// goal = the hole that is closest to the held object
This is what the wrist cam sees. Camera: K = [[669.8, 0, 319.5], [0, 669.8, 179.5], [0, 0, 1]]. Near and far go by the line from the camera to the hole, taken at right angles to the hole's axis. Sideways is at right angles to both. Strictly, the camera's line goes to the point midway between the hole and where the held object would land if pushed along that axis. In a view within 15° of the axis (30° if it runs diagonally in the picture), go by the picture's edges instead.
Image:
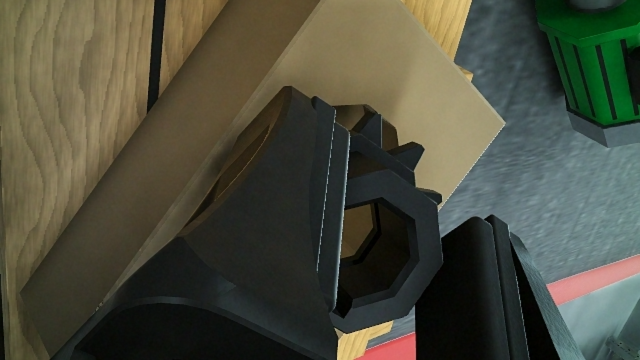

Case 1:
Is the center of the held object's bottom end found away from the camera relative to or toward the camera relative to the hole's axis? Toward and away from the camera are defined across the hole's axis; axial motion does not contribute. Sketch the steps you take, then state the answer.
Leading end at (330, 219), hole at (316, 204)
Gap along the axis ≈ 16.2 mm
Pushed straight in, it lands at (295, 187)
Its miss has a component of 27.0 px toward the camera
Scale that way ≈ 2.32 px/mm
Offset = 27.0 / 2.32 = 11.6 mm
=> Toward
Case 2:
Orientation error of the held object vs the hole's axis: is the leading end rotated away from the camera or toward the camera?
Away
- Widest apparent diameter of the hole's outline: 222 px
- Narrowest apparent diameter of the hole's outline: 140 px
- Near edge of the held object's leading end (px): (247, 144)
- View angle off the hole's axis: 51 deg
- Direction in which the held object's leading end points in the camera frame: [-0.30, -0.23, 0.93]
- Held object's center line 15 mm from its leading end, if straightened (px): (367, 252)
